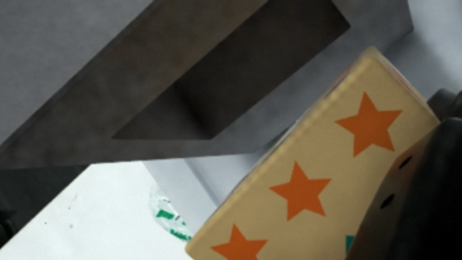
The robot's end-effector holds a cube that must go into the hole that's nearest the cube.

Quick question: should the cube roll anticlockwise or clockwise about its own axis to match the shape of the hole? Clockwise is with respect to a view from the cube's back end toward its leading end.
clockwise
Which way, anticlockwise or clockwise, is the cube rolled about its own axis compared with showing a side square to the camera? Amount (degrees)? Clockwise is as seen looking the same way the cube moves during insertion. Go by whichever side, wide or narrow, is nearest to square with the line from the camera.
14 degrees anticlockwise
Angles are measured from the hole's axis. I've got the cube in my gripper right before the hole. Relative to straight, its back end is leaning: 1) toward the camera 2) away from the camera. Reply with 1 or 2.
2
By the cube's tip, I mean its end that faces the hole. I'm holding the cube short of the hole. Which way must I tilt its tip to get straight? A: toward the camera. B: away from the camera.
B
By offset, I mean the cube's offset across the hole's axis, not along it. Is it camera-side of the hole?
Yes.
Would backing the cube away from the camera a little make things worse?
No
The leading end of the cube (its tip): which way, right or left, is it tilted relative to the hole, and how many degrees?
Left, 11°
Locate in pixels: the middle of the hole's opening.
(246,75)
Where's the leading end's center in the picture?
(287,133)
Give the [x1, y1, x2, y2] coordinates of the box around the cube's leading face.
[179, 43, 370, 250]
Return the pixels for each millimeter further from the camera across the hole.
1.1
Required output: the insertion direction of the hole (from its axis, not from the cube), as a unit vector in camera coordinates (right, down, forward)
[-0.57, -0.82, 0.06]
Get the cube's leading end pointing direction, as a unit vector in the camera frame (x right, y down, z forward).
[-0.72, -0.68, -0.12]
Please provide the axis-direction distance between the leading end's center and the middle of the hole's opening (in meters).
0.021
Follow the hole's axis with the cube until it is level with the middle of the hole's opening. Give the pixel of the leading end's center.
(241,67)
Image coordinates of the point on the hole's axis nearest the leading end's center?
(290,138)
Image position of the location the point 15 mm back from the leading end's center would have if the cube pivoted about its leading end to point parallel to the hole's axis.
(321,181)
